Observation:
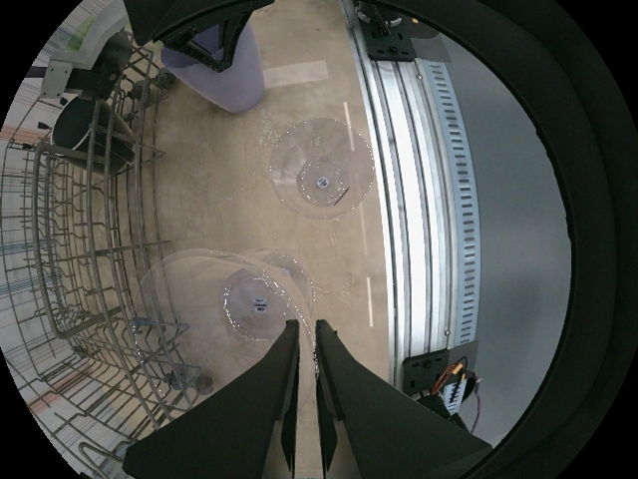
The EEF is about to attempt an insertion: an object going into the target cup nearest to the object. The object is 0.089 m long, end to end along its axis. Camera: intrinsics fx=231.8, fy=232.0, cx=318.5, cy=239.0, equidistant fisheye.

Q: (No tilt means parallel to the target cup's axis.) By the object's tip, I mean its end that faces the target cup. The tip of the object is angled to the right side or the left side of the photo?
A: It is angled to the left side.
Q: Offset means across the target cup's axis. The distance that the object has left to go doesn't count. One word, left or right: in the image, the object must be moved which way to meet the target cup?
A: left
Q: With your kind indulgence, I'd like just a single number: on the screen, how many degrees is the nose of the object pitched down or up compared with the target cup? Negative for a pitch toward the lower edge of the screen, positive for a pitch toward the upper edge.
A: -7°
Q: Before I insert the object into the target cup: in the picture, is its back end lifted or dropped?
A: Lifted
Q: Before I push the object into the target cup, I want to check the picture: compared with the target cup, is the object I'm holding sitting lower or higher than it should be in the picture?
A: higher
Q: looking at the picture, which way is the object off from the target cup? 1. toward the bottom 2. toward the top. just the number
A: 2
